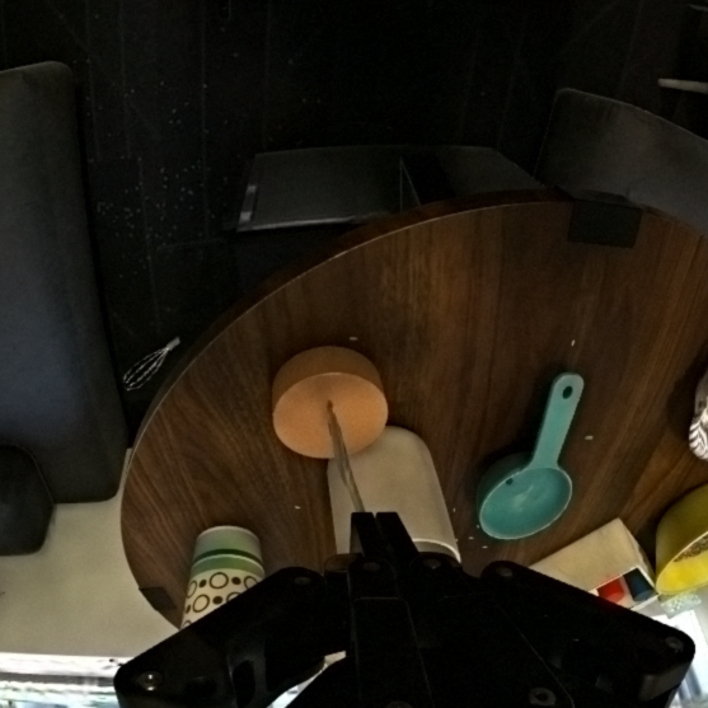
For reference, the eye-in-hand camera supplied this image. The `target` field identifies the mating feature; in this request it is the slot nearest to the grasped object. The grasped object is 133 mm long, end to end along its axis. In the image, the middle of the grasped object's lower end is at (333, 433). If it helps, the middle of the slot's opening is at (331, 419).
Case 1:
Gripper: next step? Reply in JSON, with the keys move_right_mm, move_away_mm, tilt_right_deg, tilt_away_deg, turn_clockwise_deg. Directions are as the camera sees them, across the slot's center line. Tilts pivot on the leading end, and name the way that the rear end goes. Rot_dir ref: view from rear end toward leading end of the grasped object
{"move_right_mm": -0.4, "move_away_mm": 22.6, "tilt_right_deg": -4, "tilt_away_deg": 24, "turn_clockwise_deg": 0}
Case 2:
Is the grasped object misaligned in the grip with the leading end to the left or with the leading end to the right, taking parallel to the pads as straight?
left
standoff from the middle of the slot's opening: 36 mm
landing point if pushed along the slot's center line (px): (327, 391)
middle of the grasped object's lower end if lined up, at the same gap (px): (337, 461)
